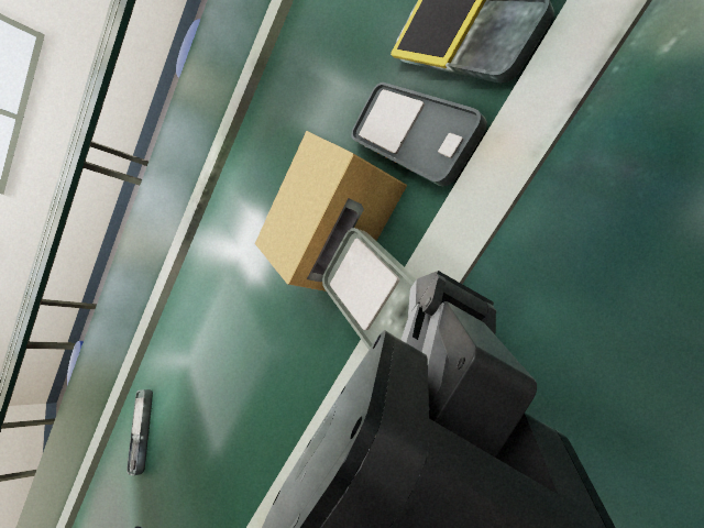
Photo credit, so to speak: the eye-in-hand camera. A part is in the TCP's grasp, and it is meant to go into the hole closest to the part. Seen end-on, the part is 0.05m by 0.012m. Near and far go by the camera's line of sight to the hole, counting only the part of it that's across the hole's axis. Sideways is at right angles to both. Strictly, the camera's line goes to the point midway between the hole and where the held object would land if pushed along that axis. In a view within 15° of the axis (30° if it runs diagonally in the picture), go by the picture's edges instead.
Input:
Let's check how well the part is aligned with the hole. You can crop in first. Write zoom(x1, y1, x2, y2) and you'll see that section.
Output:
zoom(250, 180, 450, 380)
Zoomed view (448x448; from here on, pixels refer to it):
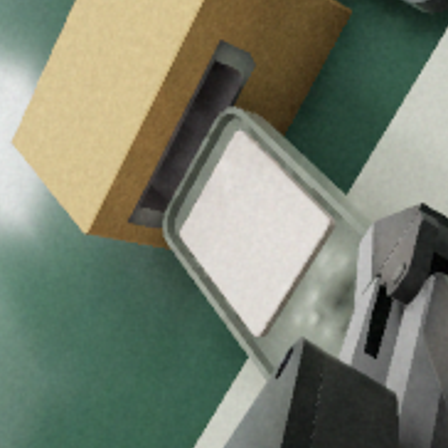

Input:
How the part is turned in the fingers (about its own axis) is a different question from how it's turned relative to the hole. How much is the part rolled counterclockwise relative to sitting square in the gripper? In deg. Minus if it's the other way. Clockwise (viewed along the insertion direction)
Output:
0

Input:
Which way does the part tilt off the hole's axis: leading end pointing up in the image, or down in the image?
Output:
Up

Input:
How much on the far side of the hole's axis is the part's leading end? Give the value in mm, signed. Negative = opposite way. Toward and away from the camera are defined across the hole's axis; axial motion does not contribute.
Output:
10

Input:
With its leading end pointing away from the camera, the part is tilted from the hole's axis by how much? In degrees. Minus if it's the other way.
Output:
1

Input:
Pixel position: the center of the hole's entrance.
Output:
(192, 140)

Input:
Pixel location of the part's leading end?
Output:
(204, 167)

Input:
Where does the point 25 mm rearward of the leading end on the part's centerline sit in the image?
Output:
(241, 210)

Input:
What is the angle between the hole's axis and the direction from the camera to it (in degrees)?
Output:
43

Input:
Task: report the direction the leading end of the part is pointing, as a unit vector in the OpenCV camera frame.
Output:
[-0.48, -0.53, 0.70]

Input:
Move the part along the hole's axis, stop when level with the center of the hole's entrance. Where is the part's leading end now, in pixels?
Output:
(201, 165)

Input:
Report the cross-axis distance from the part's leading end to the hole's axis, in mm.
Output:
11
